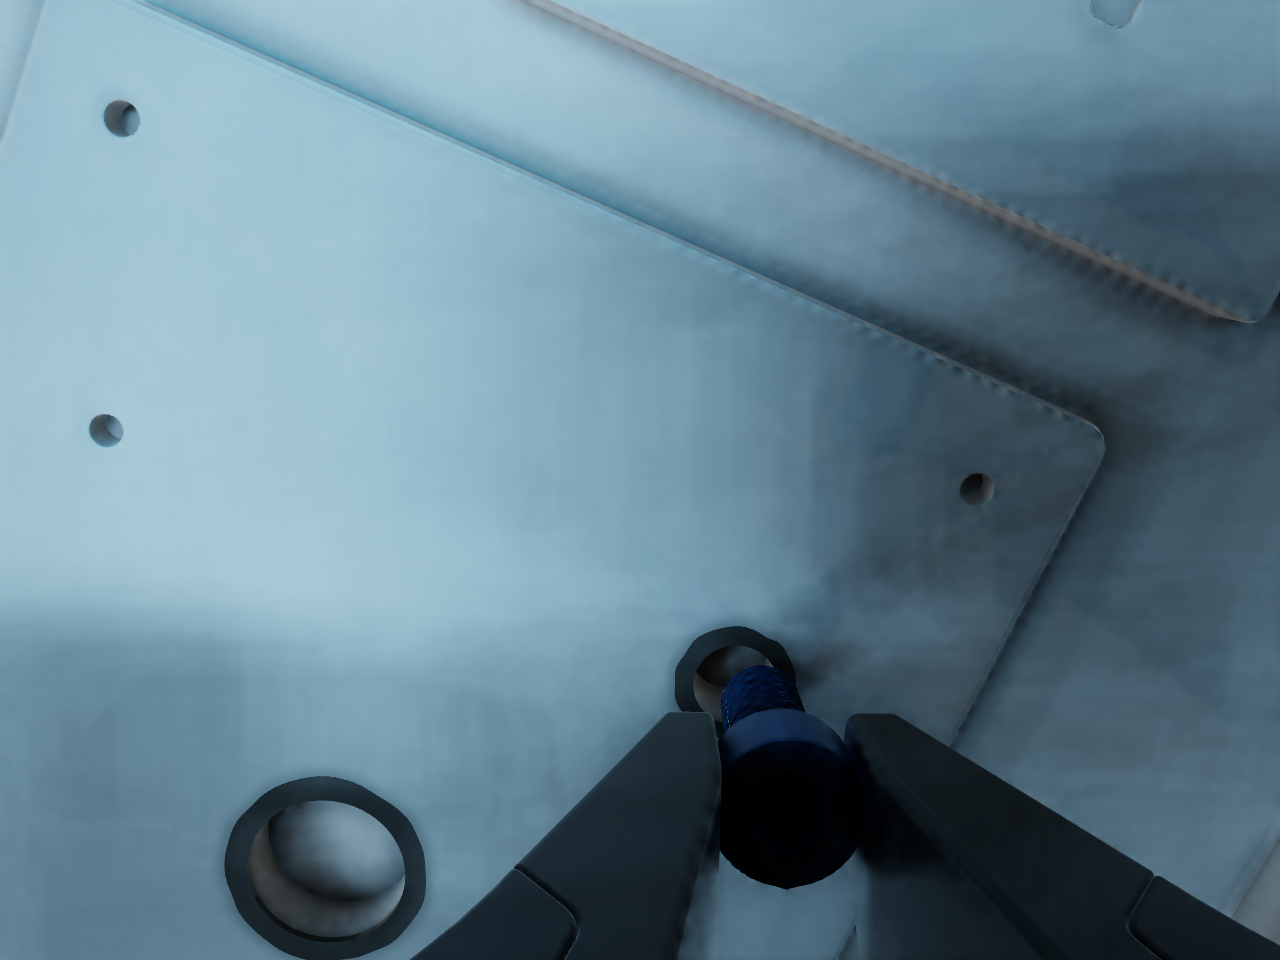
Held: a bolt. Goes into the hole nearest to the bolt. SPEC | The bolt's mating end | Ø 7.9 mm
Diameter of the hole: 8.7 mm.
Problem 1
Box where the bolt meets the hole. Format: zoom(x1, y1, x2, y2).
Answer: zoom(650, 560, 990, 900)
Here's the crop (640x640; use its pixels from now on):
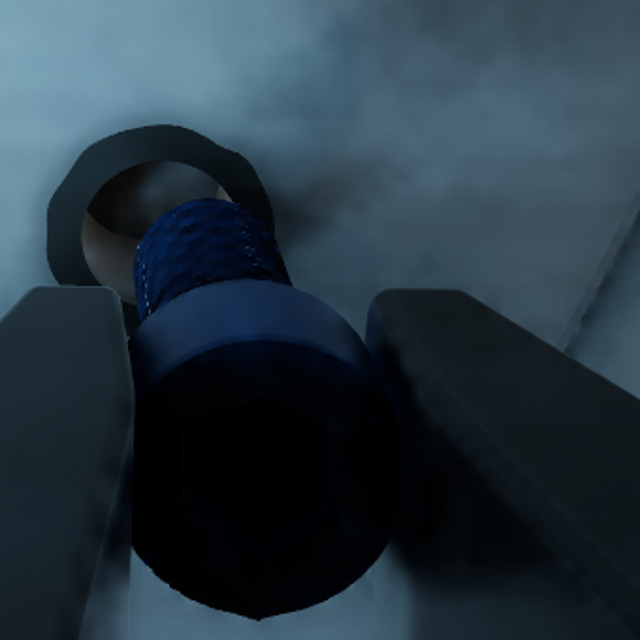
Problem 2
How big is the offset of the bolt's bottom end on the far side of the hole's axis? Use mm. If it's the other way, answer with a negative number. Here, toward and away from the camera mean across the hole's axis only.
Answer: -0.1
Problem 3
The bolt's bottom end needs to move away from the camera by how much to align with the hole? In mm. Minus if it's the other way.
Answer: +0.1
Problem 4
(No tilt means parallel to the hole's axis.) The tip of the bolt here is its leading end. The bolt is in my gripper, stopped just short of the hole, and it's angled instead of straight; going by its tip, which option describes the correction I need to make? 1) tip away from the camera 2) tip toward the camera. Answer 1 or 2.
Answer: 2
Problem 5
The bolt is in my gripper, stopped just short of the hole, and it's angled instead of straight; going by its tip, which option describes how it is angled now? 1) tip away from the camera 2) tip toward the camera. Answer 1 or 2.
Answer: 1
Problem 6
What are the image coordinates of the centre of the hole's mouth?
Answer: (160, 235)
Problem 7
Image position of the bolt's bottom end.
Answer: (206, 267)
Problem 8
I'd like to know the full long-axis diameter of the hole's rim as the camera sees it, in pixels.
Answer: 158
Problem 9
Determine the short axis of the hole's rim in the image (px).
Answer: 147
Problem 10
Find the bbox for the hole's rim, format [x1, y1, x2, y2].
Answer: [82, 160, 238, 308]
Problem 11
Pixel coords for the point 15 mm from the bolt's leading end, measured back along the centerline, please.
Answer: (232, 368)
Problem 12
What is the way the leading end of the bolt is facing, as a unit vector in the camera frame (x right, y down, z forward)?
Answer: [0.01, -0.14, 0.99]
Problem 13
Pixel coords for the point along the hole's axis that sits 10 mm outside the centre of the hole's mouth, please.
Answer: (175, 311)
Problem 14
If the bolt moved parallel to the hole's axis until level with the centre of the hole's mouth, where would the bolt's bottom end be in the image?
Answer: (196, 225)
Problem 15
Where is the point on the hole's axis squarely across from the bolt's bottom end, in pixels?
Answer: (169, 277)
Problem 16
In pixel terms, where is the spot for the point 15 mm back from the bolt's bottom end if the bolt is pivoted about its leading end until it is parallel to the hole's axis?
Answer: (237, 395)
